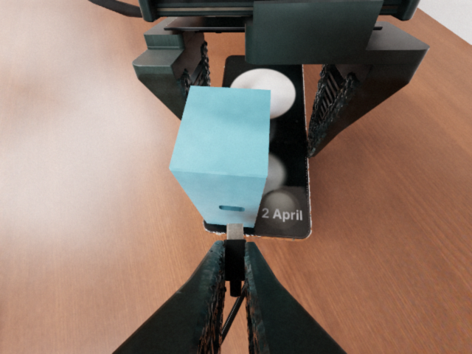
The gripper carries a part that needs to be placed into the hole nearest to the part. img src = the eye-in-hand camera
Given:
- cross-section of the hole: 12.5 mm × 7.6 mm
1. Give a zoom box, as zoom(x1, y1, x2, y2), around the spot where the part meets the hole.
zoom(150, 190, 300, 340)
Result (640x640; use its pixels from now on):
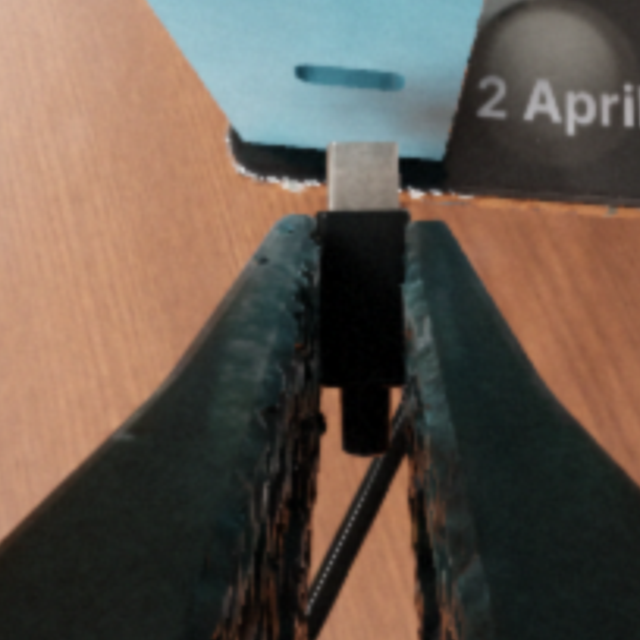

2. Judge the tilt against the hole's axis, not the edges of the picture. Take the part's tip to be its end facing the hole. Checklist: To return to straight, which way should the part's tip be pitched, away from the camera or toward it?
The tip should be pitched 7° away from the camera.

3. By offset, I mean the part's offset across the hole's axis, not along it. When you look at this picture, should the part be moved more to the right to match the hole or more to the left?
left

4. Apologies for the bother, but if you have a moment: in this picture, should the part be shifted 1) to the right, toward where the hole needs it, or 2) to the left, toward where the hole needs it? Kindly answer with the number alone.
2

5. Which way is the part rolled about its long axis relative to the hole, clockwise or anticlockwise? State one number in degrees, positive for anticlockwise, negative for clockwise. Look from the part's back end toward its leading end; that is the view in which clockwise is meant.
1

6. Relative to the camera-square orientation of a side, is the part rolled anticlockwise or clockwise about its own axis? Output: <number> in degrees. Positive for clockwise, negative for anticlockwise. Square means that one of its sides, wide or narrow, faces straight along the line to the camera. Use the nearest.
-3

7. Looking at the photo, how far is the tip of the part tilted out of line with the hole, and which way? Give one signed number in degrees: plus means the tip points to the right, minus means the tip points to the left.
-7°

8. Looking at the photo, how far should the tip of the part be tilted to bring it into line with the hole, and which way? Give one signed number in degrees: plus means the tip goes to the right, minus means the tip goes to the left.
7°

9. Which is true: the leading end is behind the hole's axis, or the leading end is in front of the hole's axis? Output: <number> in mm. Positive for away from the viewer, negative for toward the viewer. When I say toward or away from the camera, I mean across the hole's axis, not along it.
5
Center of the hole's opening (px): [349, 78]
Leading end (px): [362, 142]
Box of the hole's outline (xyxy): [294, 64, 405, 90]
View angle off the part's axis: 85°
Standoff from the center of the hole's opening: 6 mm
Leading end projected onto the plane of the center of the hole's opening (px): [367, 92]
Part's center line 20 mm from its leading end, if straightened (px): [343, 331]
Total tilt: 9°
